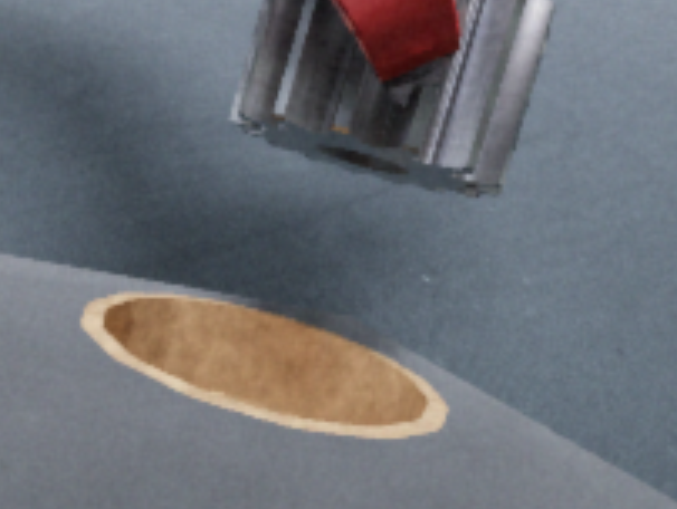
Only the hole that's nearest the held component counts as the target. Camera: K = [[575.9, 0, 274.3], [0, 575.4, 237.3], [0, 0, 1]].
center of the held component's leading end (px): (360, 160)
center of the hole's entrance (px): (266, 349)
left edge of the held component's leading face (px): (230, 124)
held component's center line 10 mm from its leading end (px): (379, 97)
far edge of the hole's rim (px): (280, 318)
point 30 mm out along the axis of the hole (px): (326, 134)
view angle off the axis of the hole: 75°
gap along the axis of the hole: 29 mm
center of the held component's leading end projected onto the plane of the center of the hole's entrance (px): (310, 338)
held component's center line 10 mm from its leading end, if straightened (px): (378, 97)
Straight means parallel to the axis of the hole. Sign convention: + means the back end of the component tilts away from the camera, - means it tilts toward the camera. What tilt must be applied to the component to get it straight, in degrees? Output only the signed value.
-2
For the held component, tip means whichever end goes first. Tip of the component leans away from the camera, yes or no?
No
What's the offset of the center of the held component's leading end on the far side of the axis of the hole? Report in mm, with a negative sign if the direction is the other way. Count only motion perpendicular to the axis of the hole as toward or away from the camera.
13
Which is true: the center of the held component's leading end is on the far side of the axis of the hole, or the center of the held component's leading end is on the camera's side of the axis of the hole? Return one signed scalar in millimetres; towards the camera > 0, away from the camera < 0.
-13
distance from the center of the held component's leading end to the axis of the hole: 15 mm
